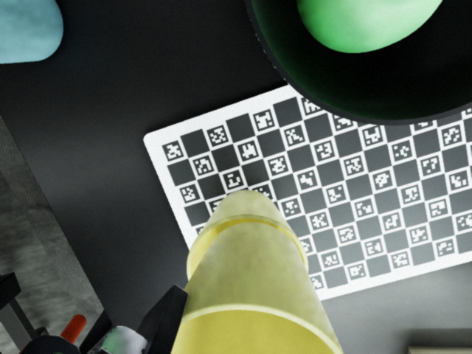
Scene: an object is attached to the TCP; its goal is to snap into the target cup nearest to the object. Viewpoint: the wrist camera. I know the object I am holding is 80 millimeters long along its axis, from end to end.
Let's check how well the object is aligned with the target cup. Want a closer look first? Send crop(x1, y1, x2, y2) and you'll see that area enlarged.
crop(150, 124, 380, 354)
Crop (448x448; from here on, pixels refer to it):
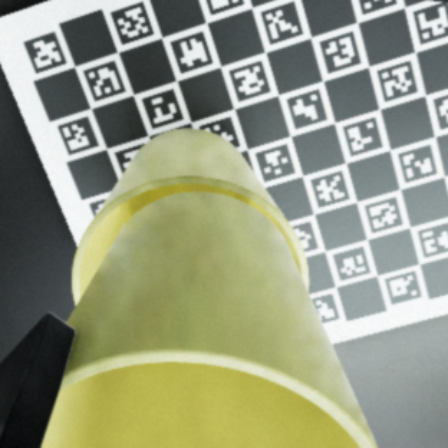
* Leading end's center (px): (200, 271)
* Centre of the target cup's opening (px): (189, 286)
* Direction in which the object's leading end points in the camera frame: [0.08, -0.32, 0.94]
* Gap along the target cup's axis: 5 mm
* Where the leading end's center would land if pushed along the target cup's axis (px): (200, 263)

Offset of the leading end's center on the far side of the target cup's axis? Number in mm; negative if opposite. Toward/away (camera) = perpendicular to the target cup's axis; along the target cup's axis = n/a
-9

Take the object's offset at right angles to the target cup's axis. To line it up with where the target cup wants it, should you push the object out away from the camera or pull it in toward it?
Push out

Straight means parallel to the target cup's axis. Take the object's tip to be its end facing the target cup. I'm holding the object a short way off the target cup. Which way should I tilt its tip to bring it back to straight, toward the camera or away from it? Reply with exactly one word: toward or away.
away

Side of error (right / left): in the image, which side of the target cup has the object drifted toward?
Right

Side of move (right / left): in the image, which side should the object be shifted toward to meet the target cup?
Left

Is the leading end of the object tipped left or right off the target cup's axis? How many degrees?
Right, 3 deg

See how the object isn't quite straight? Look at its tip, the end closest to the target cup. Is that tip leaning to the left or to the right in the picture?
Right
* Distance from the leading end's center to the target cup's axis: 9 mm
